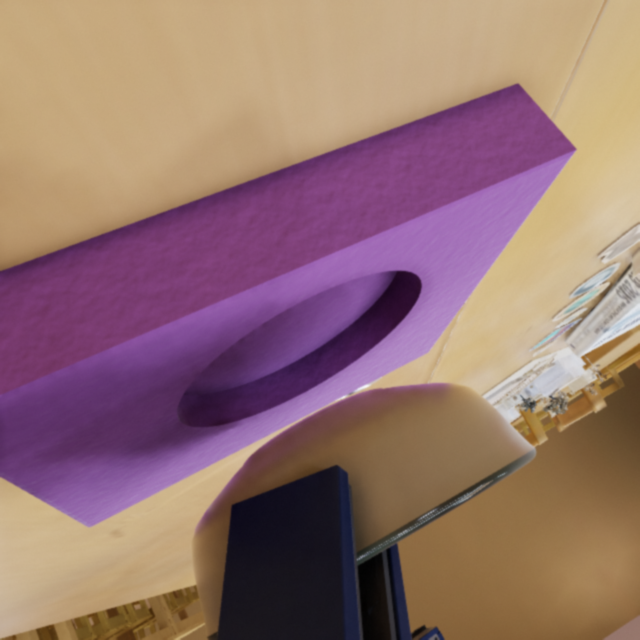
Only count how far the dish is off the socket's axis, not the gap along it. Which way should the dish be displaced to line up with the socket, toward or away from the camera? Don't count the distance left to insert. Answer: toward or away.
away
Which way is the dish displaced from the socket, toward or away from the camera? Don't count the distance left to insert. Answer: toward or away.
toward
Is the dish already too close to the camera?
Yes
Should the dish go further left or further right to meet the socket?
right
